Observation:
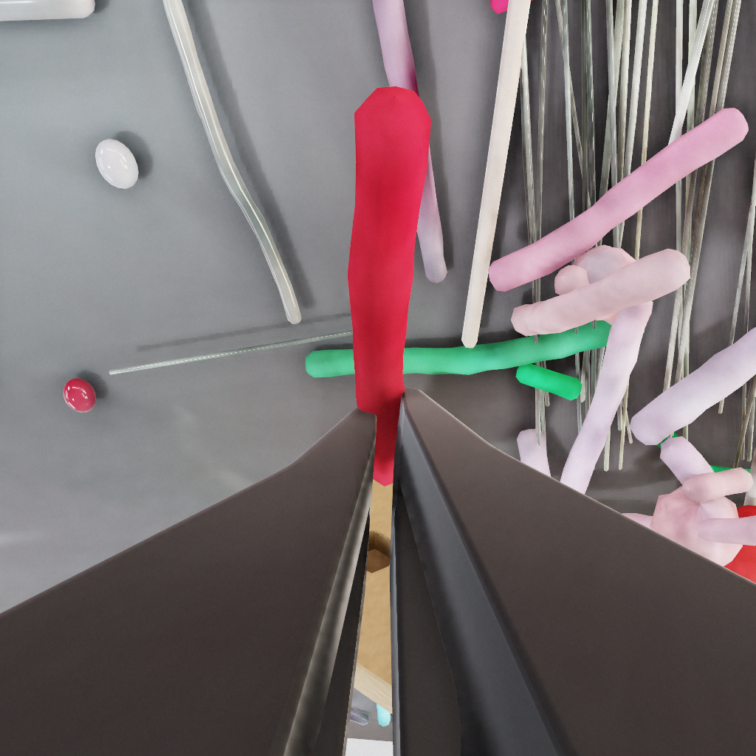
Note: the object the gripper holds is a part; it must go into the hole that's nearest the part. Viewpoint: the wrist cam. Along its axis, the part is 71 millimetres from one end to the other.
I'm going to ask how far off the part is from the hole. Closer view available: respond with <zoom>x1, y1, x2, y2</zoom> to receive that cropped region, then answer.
<zoom>270, 360, 550, 640</zoom>
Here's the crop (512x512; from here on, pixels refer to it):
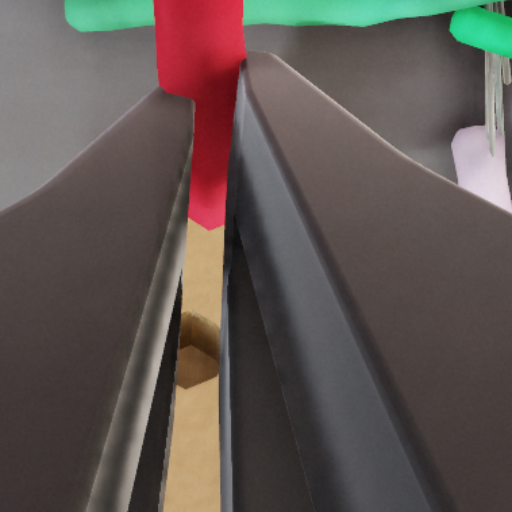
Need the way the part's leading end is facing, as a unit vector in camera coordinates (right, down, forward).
[0.00, 0.55, 0.84]
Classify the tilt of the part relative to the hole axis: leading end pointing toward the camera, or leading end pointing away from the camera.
Away
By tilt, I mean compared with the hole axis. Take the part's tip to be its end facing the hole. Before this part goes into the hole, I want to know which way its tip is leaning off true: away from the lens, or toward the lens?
Away from the lens
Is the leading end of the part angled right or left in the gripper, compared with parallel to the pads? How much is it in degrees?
Right, 2°
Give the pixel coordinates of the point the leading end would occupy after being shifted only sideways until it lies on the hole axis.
(190, 204)
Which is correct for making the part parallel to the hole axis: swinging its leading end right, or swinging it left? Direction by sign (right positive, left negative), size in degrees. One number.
0
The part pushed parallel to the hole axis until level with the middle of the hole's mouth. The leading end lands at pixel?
(206, 350)
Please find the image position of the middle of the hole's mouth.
(189, 348)
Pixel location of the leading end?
(211, 206)
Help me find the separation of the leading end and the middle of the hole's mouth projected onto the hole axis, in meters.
0.0345 m
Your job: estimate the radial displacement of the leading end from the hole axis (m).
0.0020 m
